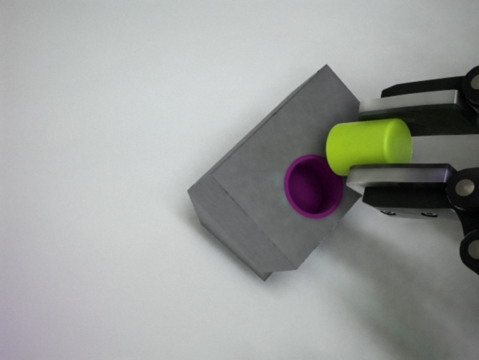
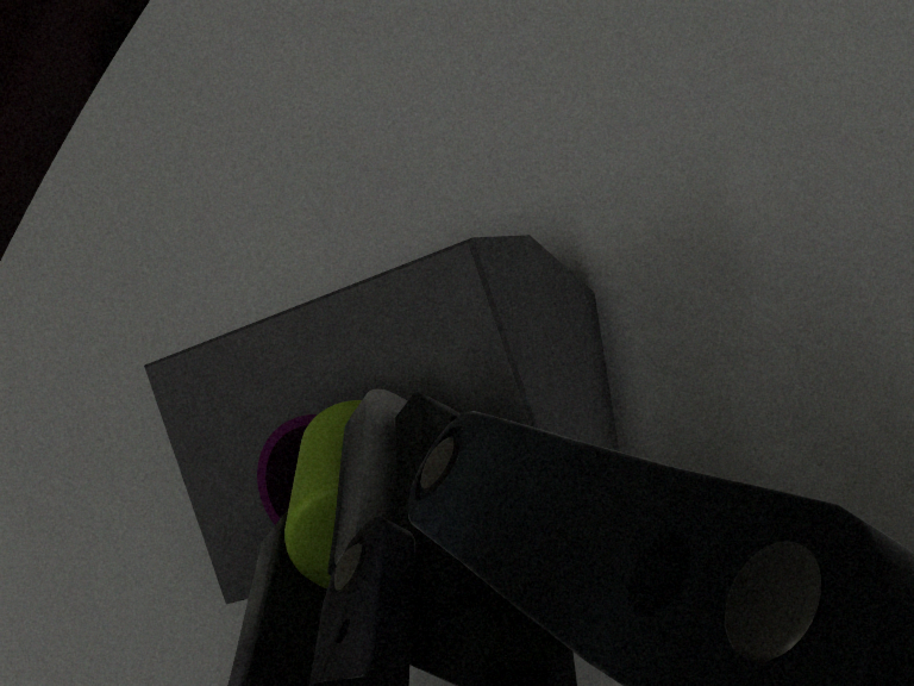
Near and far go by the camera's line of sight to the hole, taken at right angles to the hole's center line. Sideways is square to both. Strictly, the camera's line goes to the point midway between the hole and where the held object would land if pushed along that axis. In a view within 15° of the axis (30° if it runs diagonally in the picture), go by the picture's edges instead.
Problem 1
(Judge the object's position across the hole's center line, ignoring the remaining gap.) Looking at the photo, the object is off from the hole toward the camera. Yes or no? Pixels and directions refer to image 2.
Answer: Yes
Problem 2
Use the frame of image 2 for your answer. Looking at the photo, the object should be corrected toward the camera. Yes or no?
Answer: No
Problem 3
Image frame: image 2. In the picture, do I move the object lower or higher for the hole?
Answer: Move it lower in the picture.
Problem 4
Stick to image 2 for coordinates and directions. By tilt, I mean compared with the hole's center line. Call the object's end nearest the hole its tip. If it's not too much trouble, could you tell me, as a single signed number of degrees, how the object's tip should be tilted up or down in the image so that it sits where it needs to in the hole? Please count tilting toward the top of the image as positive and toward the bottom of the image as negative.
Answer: -27°
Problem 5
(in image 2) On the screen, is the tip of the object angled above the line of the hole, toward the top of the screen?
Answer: Yes
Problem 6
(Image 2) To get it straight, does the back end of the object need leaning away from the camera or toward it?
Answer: Away from the camera
